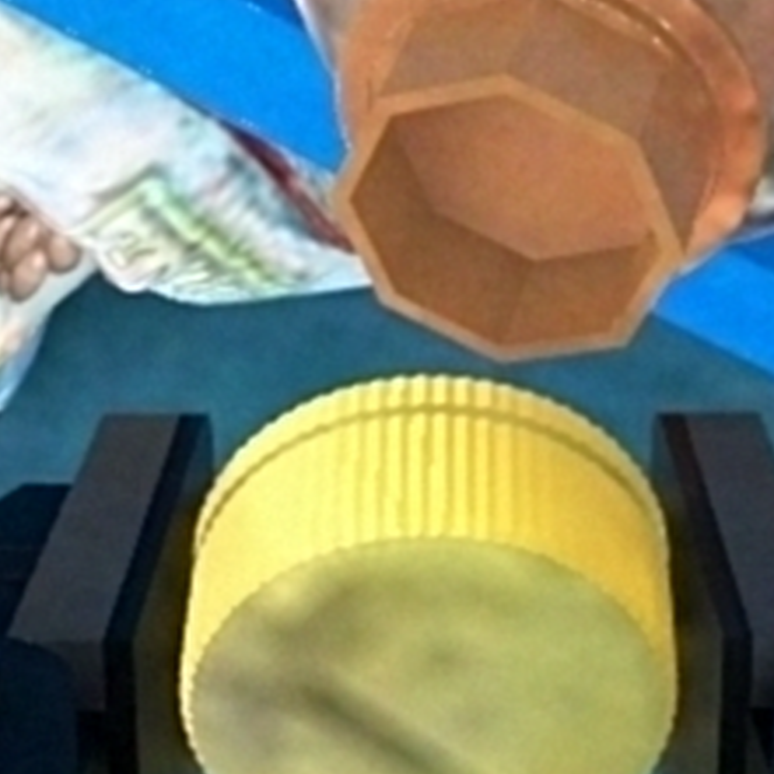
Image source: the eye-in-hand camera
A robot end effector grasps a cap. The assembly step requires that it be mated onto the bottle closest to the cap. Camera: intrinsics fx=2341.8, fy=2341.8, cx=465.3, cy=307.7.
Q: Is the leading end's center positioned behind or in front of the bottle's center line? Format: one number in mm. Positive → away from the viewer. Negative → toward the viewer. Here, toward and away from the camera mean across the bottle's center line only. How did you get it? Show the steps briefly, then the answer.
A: Leading end at (431, 563), bottle at (501, 225)
Gap along the axis ≈ 22.3 mm
Pushed straight on, it lands at (516, 341)
Its miss has a component of 101.9 px away from the viewer
Scale that way ≈ 10.66 px/mm
Offset = 101.9 / 10.66 = 9.6 mm
Final answer: 9.6
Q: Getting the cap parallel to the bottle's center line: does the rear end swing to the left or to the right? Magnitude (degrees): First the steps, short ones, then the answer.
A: Leading end at (431, 563)
10 mm back along its center line: (432, 672)
If it were straight, that would be at (387, 679)
The difference has a component of 38.7 px to the right
At about 16.42 px/mm, that's 38.7 / 16.42 = 2.4 mm
Its rear end leans asin(2.4 / 10) = 14° that way, so its leading end points to the left
Final answer: Left, 14 degrees
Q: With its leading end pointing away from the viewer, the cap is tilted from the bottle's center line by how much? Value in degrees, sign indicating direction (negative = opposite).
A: 10
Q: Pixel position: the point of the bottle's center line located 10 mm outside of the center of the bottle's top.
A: (464, 318)
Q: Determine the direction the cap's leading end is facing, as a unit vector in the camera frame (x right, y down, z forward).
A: [-0.01, -0.58, 0.82]
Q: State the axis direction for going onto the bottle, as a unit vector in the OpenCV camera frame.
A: [0.26, -0.63, 0.73]
